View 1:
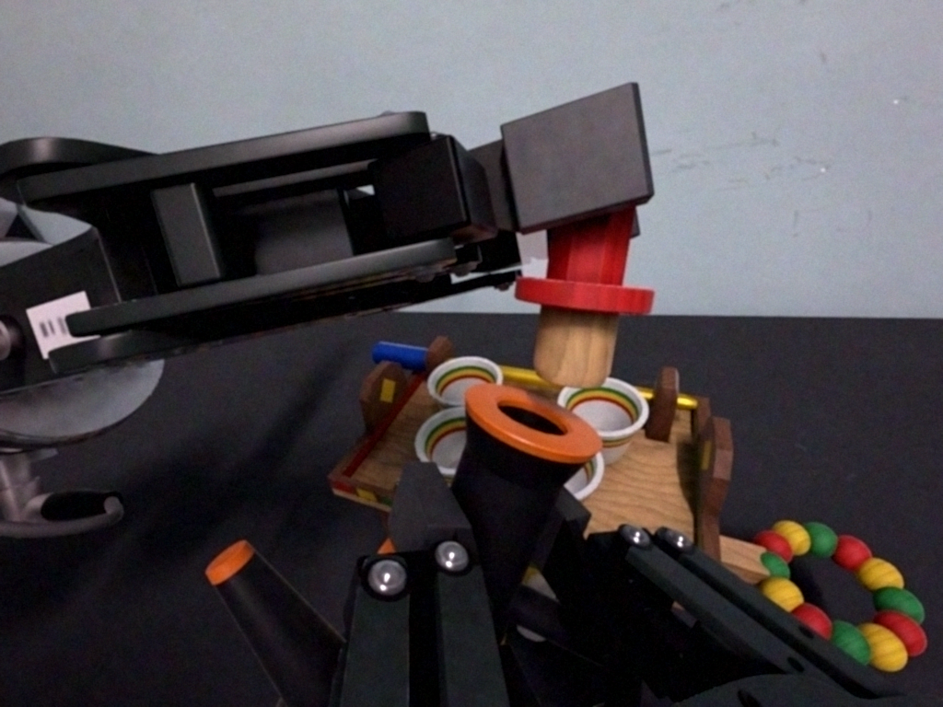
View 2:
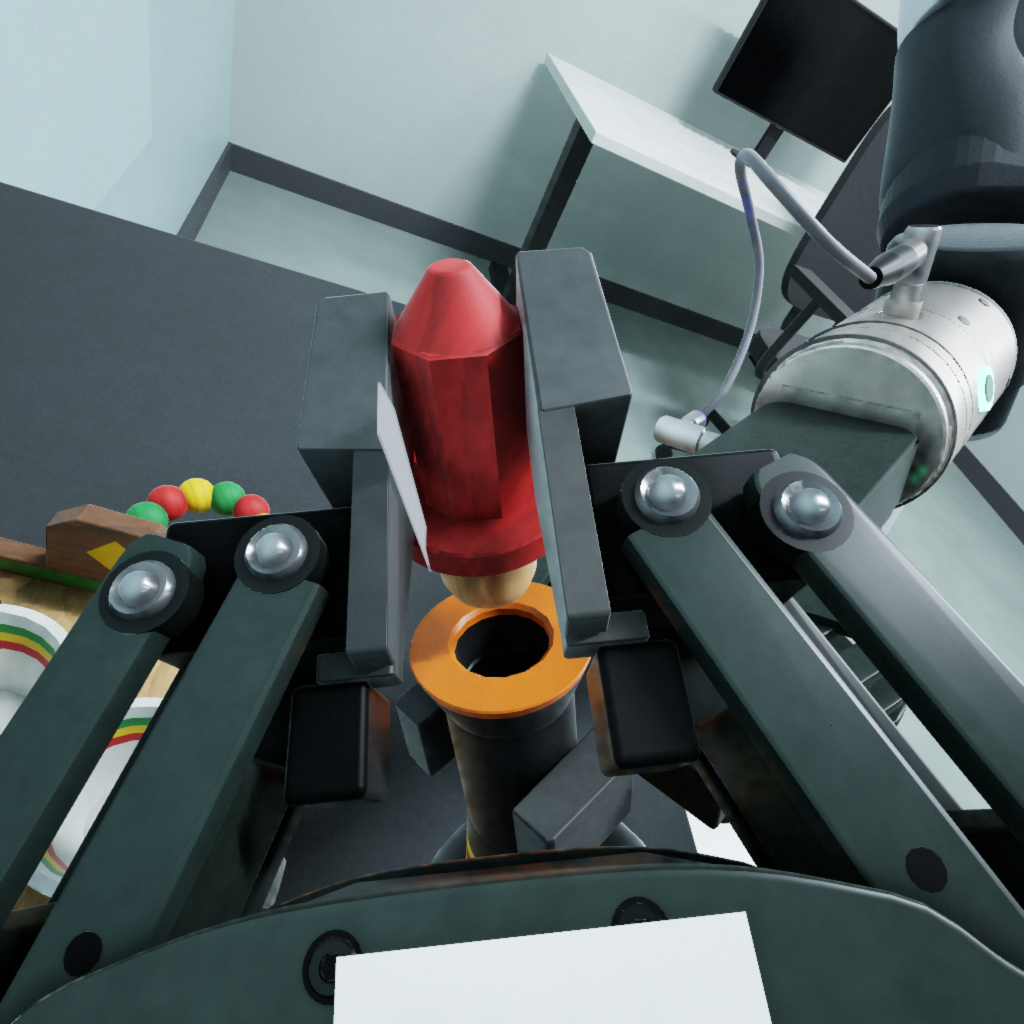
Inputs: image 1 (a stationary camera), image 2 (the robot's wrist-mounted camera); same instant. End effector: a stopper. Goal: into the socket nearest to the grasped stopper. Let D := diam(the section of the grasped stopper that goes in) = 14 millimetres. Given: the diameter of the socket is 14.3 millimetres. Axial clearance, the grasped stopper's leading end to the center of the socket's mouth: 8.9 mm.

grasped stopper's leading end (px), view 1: (569, 379)
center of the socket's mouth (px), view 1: (533, 414)
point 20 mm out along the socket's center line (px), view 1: (571, 317)
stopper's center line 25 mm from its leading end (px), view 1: (589, 242)
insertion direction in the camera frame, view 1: [-0.31, 0.92, 0.24]
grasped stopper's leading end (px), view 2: (489, 574)
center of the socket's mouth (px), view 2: (500, 637)
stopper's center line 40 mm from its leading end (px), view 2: (456, 319)
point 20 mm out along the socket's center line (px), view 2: (485, 525)
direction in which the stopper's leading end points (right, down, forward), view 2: [0.06, 0.71, 0.70]
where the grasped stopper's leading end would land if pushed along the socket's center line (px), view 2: (496, 620)
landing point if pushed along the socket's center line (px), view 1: (552, 420)

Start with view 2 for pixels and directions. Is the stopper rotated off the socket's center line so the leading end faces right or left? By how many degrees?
left, 1°

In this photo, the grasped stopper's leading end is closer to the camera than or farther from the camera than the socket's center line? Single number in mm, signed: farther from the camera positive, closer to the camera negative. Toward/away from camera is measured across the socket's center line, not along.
3.8

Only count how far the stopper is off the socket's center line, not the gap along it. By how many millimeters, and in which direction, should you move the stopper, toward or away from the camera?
3.8 mm toward the camera

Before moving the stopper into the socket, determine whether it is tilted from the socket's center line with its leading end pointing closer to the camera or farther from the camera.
farther

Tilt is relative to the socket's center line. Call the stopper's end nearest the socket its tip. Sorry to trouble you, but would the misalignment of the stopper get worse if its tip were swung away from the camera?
Yes
